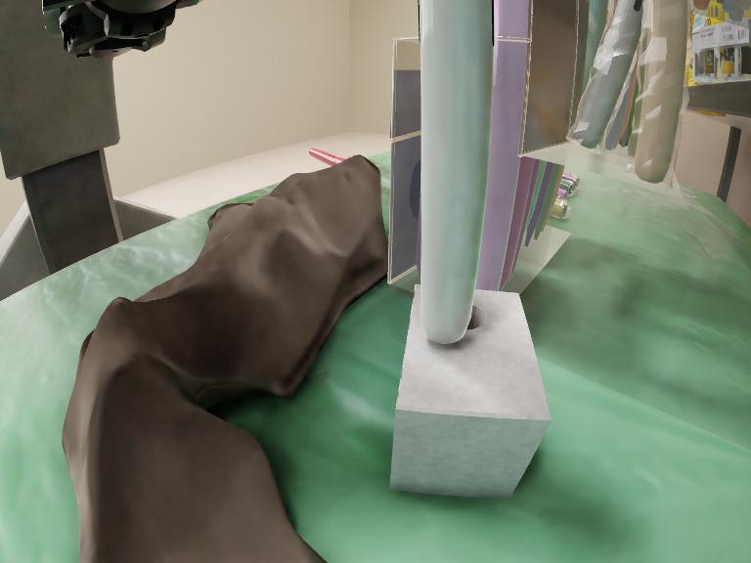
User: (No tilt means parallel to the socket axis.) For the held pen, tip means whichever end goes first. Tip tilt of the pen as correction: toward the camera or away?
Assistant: As correction, the tip should be tilted 2° toward the camera.
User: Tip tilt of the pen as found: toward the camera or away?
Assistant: As found, the tip is tilted 2° away from the camera.
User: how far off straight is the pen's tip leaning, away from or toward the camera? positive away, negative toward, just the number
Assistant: +2°
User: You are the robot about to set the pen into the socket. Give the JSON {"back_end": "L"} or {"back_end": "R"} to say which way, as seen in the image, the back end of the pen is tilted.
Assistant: {"back_end": "L"}
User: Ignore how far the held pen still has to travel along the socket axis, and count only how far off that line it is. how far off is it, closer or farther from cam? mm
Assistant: closer, 10.8 mm
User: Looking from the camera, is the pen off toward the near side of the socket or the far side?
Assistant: Near side
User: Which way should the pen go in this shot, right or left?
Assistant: It should go right.
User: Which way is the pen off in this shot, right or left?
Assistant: It's off to the left.
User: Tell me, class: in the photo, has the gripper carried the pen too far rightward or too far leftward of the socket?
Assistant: It has carried it too far leftward.
